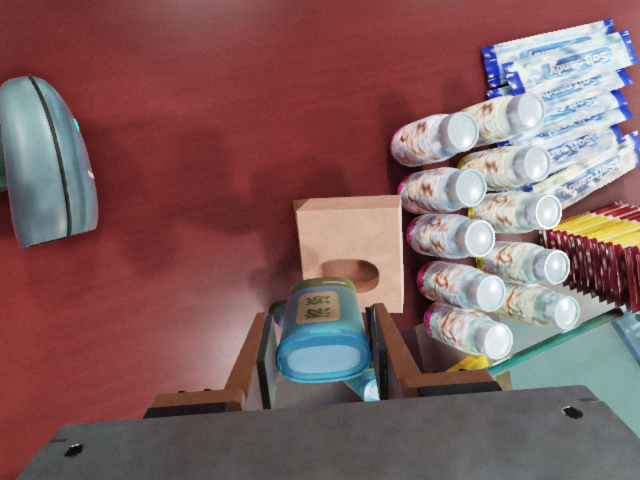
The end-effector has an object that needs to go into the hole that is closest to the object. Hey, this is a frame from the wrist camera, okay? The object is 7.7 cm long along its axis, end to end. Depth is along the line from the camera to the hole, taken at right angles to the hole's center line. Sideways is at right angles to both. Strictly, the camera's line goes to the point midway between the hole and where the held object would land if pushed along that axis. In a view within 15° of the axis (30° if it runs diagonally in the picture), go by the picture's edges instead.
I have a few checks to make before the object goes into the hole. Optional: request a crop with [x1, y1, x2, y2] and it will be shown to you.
[200, 220, 400, 420]
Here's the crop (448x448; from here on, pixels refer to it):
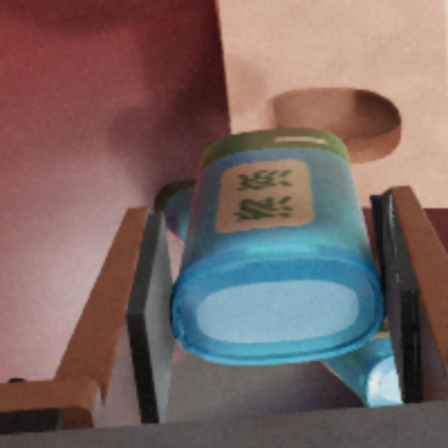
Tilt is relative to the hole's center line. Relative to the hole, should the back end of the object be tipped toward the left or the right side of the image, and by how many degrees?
Toward the left side, 9 degrees
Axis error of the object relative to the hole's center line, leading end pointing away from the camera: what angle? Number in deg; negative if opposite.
+8
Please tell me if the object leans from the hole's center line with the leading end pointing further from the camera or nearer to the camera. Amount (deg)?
8 degrees further
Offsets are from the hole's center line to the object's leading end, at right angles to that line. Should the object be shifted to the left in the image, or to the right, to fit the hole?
It should be shifted to the right.
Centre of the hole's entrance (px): (329, 126)
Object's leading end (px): (274, 167)
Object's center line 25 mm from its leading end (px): (275, 203)
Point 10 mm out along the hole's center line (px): (324, 139)
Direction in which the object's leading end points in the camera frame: [0.00, -0.23, 0.97]
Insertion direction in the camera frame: [0.20, -0.30, 0.93]
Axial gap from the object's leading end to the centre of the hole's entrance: 38 mm
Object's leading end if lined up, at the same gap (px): (308, 181)
